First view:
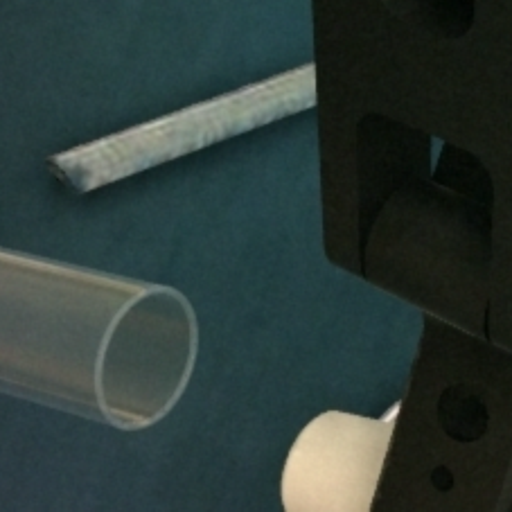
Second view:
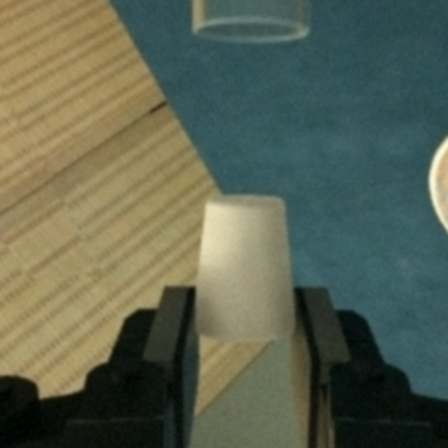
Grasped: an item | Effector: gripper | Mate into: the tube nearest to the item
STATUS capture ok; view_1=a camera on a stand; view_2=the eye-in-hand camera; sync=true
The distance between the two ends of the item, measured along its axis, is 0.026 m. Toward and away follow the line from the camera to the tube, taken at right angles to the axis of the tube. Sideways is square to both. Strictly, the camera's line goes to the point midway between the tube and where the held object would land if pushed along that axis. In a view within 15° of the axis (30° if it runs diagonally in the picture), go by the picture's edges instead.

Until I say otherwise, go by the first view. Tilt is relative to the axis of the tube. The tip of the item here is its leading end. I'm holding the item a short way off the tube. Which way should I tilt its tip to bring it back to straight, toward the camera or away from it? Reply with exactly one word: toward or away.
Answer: away
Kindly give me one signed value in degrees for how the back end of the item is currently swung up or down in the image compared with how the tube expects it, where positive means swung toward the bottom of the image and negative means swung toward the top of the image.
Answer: +4.1°
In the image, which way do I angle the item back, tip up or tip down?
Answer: Tip down
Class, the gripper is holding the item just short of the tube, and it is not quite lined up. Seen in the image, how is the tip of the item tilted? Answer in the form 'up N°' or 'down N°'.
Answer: up 4.1°
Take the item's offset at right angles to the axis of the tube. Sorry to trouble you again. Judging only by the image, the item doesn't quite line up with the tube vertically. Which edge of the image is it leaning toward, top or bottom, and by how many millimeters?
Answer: Bottom, 8 mm
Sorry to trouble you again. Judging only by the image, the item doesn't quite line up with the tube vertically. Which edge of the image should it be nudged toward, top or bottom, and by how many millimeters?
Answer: Top, 8 mm
